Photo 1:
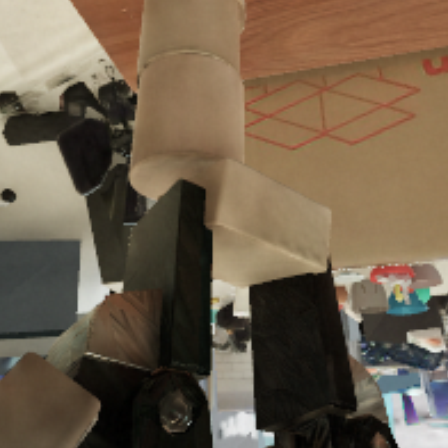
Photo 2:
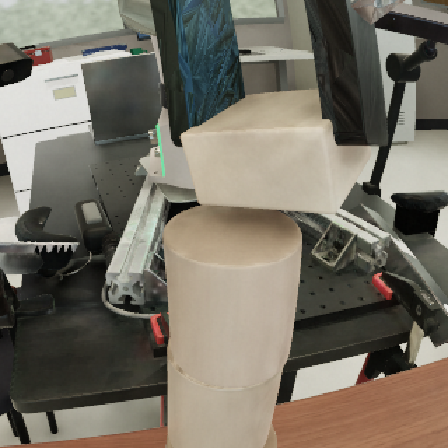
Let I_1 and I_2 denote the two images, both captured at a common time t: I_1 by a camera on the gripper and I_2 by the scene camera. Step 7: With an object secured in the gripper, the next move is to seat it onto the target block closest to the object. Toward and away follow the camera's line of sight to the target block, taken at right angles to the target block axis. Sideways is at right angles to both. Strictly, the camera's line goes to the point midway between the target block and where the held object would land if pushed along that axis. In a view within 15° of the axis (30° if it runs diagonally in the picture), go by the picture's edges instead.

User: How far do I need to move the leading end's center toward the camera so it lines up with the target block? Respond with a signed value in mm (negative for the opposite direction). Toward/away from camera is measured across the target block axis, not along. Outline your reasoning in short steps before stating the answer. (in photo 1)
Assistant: Photo 1: leading end at (241, 201), target block at (187, 183)
Photo 2: leading end at (290, 179), target block at (232, 228)
Let g be the gap along the axis, d the offset away from photo 1's camera, and s the offset to the right in photo 1
s ≈ 13.1 mm
In photo 1 it looks 3.8 mm out along the axis: 0.89 g + 0.46 d - 0.03 s = 3.8
In photo 2 it looks 10.2 mm out along the axis: 0.9 g - 0.43 d + 0.03 s = 10.2
Solving: g = 7.9 mm, d = -6.2 mm
Final answer: -6.2

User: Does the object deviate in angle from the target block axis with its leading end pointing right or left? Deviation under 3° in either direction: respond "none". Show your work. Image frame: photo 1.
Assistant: Leading end at (241, 201)
10 mm back along its center line: (234, 241)
If it were straight, that would be at (242, 242)
The difference has a component of 8.1 px left
At about 4.49 px/mm, that's 8.1 / 4.49 = 1.8 mm
Its rear end leans asin(1.8 / 10) = 10° that way, so its leading end points right
Final answer: Right

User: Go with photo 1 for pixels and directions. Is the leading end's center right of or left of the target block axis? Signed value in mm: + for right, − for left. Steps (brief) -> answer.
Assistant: Leading end at (241, 201), target block at (187, 183)
Gap along the axis ≈ 7.9 mm
Pushed straight on, it lands at (241, 172)
Its miss has a component of 53.7 px right
Scale that way ≈ 4.09 px/mm
Offset = 53.7 / 4.09 = 13.1 mm
Final answer: 13.1

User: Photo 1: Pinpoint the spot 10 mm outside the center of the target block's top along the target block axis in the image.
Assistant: (186, 220)

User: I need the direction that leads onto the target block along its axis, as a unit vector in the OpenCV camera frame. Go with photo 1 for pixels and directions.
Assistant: [-0.02, -0.90, 0.44]

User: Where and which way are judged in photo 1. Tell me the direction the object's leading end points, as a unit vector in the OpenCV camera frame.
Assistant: [0.16, -0.87, 0.46]

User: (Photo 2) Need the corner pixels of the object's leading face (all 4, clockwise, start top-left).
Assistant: (197, 206), (258, 154), (372, 156), (336, 217)

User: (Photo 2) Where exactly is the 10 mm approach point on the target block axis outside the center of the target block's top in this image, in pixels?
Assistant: (231, 180)

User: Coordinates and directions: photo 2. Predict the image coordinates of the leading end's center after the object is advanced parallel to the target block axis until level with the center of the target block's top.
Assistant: (289, 214)

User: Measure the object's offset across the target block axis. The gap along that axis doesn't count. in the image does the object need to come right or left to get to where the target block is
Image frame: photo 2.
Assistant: left
